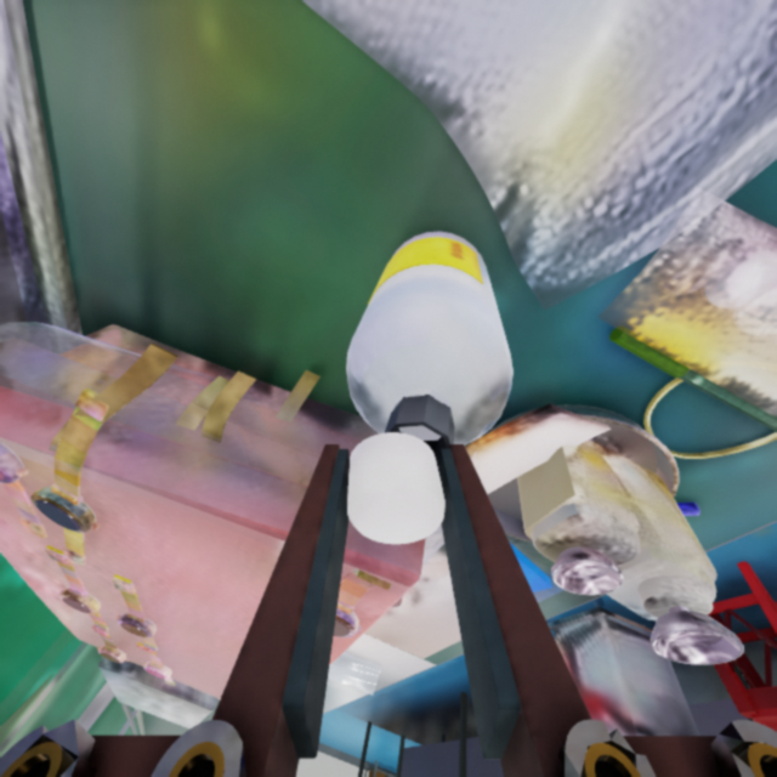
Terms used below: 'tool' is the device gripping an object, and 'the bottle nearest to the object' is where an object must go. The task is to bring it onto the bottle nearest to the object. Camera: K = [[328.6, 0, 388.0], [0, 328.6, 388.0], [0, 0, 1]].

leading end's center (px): (392,465)
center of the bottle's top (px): (416,449)
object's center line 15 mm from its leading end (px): (393,504)
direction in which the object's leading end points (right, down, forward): [-0.01, -0.56, 0.83]
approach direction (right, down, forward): [0.20, -0.55, 0.81]
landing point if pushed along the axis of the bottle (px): (395,452)

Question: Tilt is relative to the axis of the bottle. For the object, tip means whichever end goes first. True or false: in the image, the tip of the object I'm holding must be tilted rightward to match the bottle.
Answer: True

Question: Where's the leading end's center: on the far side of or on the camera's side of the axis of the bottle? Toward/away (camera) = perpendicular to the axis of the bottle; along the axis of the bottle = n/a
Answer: far side
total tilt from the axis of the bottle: 12°
